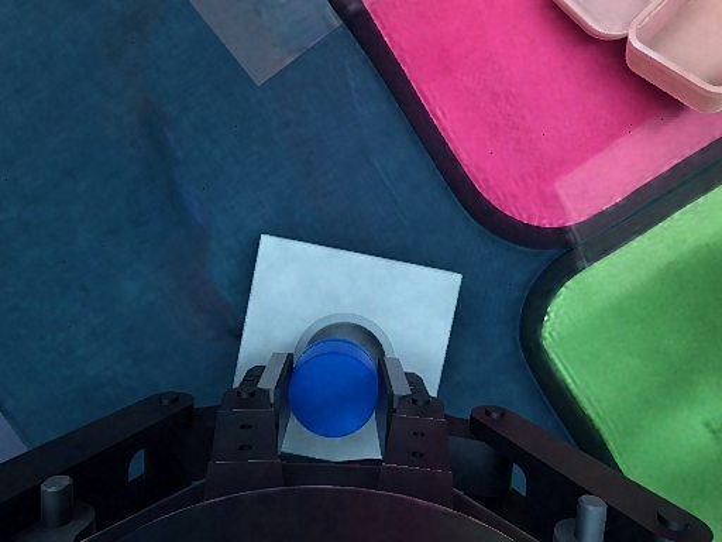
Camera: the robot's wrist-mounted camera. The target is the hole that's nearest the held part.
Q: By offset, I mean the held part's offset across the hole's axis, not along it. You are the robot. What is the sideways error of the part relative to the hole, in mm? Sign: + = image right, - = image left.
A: -3.1 mm
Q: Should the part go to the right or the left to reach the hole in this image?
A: The right
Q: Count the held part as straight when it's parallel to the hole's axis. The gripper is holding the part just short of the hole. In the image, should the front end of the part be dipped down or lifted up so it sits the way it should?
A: down
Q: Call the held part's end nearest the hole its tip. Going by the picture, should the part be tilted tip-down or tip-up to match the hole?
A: tip-down
